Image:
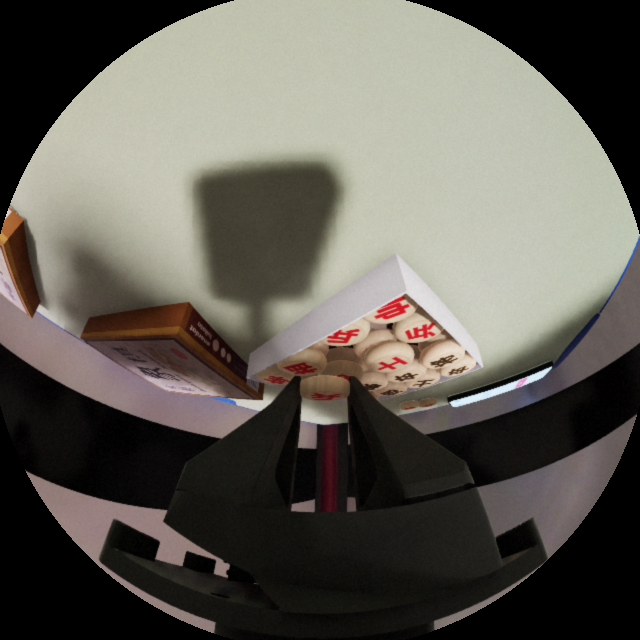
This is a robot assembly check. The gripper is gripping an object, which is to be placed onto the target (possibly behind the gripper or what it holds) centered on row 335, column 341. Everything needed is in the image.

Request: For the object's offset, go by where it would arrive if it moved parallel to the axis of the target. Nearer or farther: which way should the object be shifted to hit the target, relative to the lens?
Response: Nearer
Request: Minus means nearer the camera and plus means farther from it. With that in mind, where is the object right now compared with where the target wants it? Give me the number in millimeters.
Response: +21.1 mm
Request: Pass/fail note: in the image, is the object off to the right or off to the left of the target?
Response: Off to the left
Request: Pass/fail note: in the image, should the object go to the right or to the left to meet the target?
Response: To the right
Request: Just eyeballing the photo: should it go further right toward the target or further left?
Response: It should go further right.
